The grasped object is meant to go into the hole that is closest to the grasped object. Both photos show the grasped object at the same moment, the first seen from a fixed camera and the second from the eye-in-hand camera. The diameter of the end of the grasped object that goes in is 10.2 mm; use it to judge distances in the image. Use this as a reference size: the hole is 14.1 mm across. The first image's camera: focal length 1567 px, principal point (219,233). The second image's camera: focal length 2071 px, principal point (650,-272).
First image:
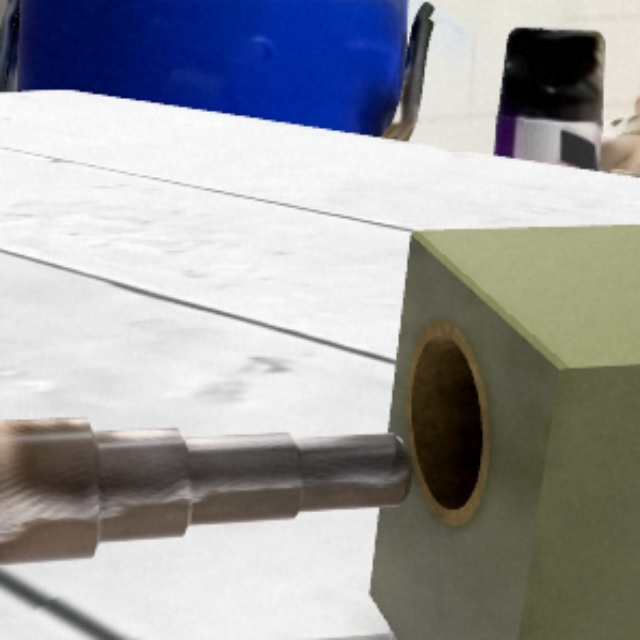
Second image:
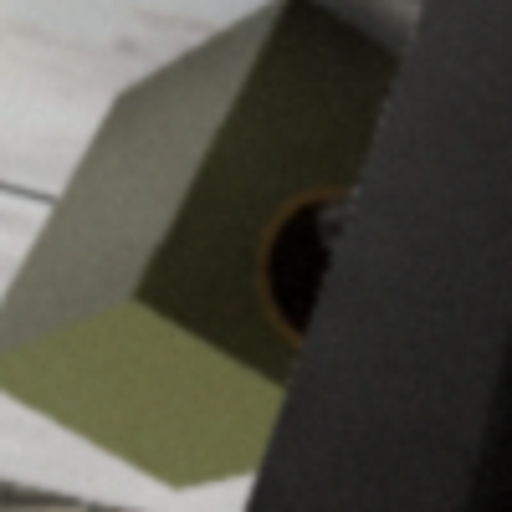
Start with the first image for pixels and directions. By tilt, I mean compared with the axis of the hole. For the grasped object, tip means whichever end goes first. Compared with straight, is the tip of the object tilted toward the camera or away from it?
The tip is tilted 4° toward the camera.
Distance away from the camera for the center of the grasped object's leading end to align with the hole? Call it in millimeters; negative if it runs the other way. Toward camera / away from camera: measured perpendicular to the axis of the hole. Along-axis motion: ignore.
1.6
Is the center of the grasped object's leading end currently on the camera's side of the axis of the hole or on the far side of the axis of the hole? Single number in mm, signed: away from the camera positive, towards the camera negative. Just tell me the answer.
-1.6
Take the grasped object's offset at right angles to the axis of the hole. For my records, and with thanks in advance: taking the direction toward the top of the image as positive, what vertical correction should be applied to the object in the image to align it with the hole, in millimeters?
+3.5 mm
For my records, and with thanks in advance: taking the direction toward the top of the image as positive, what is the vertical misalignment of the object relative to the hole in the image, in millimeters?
-3.5 mm
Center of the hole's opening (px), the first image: (445,422)
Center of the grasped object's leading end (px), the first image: (402,469)
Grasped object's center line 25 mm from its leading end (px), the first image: (83,487)
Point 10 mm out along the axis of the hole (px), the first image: (327,429)
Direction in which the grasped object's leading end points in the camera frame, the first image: [0.98, -0.03, 0.21]
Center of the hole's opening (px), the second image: (333,271)
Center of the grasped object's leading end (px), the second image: (340,226)
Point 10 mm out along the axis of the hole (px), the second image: (382,253)
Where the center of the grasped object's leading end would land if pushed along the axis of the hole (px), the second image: (318,235)
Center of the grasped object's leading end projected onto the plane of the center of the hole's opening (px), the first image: (456,465)
